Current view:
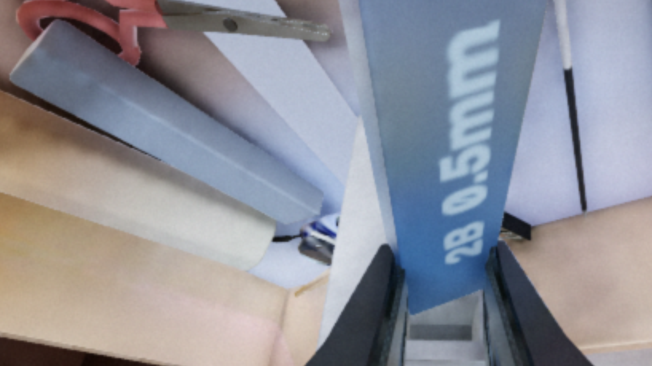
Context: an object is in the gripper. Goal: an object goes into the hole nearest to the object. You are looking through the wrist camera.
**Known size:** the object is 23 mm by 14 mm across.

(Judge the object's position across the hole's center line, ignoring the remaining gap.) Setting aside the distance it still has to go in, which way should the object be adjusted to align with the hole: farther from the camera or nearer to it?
Nearer
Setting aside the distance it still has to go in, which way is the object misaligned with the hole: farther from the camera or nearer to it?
Farther
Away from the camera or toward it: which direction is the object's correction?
Toward the camera.
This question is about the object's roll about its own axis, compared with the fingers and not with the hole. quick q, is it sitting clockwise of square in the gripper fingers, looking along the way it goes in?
no
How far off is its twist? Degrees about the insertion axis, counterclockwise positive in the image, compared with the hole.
+24
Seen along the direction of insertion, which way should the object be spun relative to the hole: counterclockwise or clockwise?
It should be spun clockwise.
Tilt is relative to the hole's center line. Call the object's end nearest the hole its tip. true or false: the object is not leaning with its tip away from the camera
true
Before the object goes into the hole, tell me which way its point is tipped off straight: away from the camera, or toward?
Toward
